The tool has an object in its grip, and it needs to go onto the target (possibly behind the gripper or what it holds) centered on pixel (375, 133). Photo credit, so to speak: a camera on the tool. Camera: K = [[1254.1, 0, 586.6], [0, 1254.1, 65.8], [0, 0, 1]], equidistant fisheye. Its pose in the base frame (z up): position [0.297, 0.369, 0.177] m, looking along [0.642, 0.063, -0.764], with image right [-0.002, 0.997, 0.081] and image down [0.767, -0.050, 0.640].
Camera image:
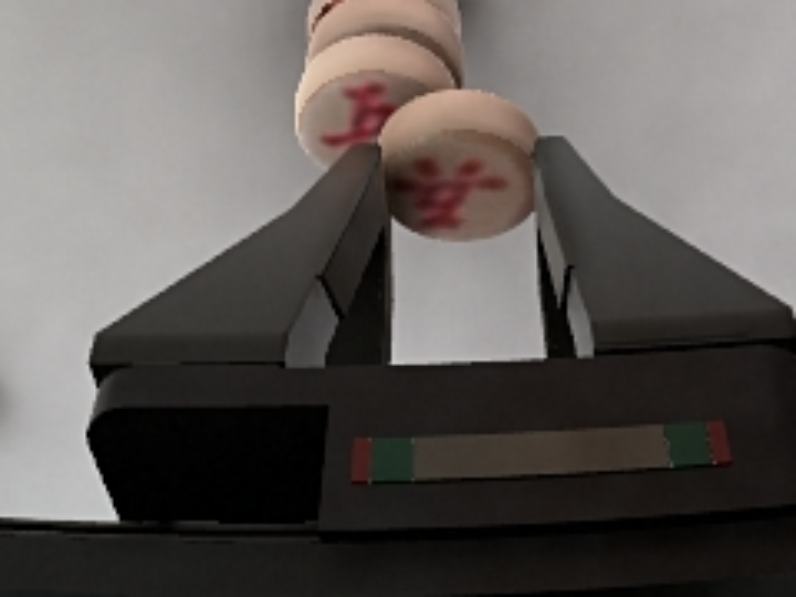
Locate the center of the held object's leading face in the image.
(460, 145)
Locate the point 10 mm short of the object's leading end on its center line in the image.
(460, 191)
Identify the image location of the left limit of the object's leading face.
(377, 142)
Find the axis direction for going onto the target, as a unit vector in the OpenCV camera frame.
[-0.08, -0.64, 0.76]
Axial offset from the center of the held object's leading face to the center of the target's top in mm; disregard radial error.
2.6 mm
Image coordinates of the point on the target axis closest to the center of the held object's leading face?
(374, 144)
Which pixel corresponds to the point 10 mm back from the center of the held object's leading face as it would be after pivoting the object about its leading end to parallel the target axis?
(460, 190)
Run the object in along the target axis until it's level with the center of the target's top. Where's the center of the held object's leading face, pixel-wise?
(459, 134)
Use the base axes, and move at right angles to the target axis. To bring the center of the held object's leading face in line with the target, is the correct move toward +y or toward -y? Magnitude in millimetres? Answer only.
-y, 13.4 mm
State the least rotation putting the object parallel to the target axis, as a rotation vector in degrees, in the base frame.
[0, -1, 0]
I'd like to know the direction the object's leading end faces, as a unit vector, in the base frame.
[-0.02, 0.00, -1.00]
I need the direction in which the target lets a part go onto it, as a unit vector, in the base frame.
[0.00, 0.00, -1.00]
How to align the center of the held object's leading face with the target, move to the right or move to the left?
Left
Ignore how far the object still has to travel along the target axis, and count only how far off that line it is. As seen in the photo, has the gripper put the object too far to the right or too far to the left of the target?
It has put it too far to the right.
